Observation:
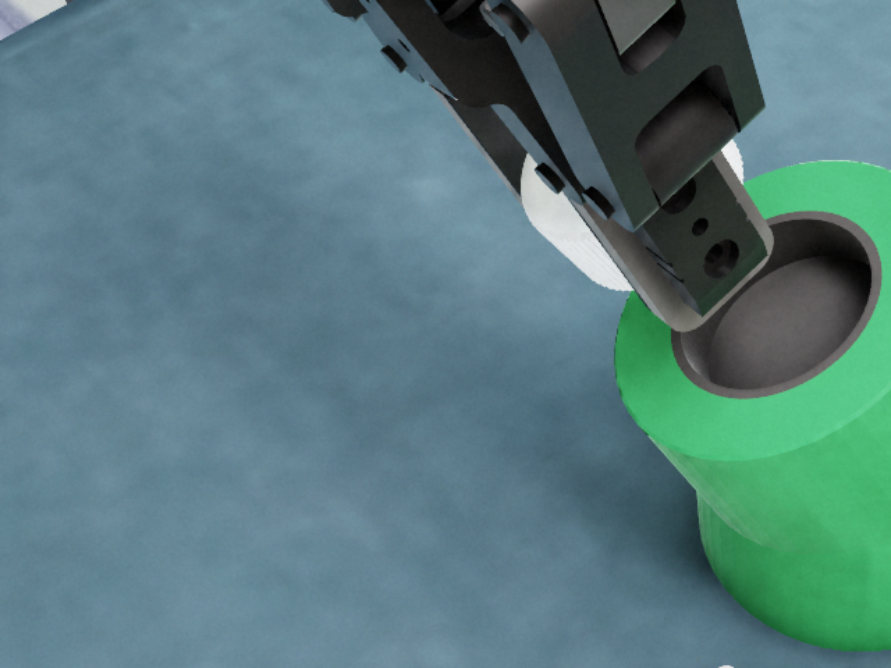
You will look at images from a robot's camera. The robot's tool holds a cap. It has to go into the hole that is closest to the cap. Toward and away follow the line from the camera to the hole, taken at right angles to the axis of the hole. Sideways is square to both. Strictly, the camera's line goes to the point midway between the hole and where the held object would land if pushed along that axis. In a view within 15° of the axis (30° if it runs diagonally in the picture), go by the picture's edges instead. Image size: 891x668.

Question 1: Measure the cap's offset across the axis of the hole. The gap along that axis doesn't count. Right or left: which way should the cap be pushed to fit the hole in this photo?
It should be pushed to the right.
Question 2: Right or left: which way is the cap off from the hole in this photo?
It's off to the left.
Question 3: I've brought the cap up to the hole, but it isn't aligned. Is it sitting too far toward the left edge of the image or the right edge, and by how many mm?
The left edge, 5.6 mm
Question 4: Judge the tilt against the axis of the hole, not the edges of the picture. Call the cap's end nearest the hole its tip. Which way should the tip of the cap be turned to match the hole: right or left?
Left
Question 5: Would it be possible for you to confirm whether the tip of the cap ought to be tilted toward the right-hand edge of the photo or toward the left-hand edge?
It ought to be tilted toward the left-hand edge.
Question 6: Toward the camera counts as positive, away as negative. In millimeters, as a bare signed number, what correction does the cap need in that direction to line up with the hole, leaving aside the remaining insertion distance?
12.5
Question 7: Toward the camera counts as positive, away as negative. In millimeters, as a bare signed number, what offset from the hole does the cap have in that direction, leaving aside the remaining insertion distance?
-12.5
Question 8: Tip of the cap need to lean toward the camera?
Yes
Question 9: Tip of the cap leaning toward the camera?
No
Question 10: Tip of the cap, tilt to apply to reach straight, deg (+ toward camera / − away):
2.8°
